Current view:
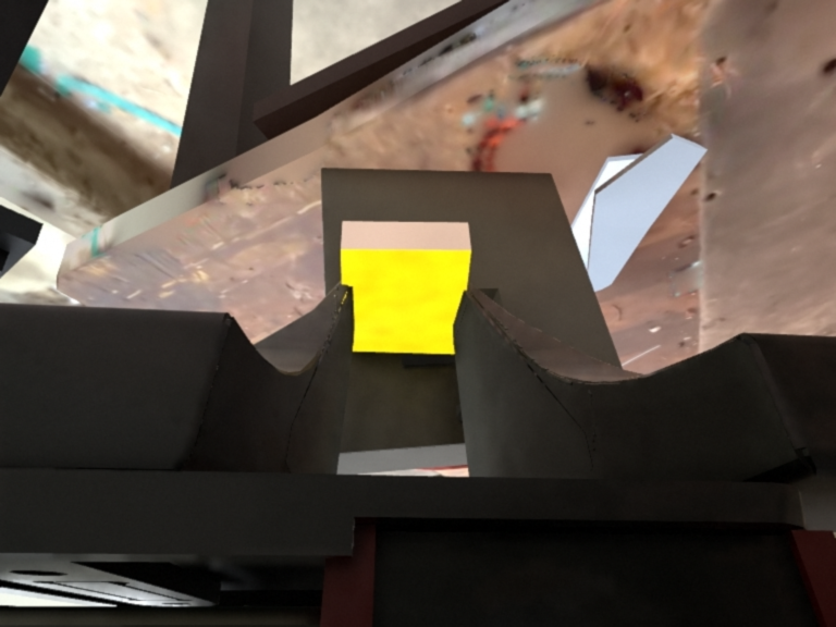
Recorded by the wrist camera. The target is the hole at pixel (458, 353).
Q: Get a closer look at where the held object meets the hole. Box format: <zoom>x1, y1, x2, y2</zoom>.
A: <zoom>230, 150, 630, 550</zoom>
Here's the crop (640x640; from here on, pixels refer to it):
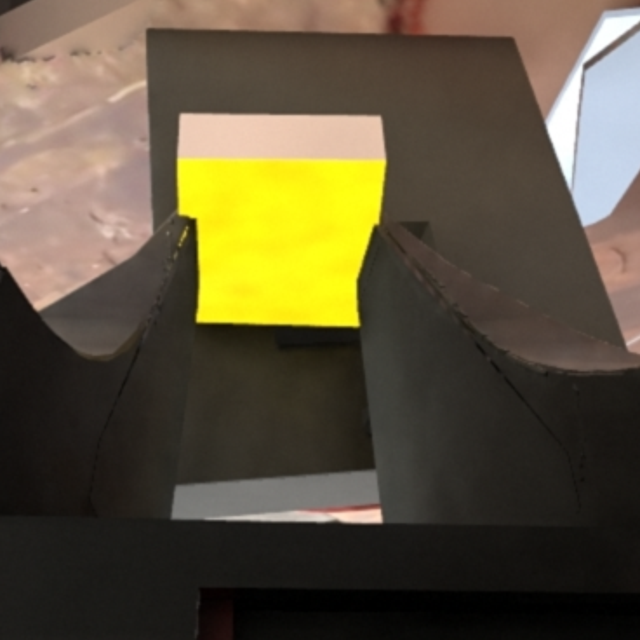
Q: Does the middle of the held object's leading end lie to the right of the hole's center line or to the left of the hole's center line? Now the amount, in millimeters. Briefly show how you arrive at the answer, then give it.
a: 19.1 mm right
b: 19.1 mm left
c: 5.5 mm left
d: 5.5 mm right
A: Leading end at (274, 305), hole at (365, 325)
Gap along the axis ≈ 0.6 mm
Pushed straight in, it lands at (274, 306)
Its miss has a component of 92.5 px to the left
Scale that way ≈ 4.85 px/mm
Offset = 92.5 / 4.85 = 19.1 mm
Answer: b
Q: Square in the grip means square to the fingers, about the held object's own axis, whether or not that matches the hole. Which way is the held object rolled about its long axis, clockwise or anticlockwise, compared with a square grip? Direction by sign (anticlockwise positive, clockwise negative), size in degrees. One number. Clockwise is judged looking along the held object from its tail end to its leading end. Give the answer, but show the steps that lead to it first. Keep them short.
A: Across its leading end, its midline runs from (182, 302) to (364, 307)
Square in the fingers, that would run from (182, 299) to (365, 310)
So it's rolled about 2° anticlockwise
Answer: +2
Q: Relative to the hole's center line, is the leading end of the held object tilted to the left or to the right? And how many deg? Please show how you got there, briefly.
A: Leading end at (274, 305)
50 mm back along its center line: (306, 146)
If it were straight, that would be at (312, 146)
The difference has a component of 5.0 px to the left
At about 6.44 px/mm, that's 5.0 / 6.44 = 0.8 mm
Its tail end leans asin(0.8 / 50) = 1° that way, so its leading end points to the right
Answer: 1° right
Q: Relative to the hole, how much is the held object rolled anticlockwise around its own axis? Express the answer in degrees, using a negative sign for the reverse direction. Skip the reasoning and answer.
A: -5
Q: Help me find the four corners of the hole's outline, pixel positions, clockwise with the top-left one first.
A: (271, 308), (449, 301), (459, 341), (276, 350)
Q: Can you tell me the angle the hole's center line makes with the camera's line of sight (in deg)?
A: 31
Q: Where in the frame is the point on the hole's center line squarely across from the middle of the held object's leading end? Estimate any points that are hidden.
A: (366, 323)
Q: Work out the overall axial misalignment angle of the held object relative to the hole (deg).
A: 1
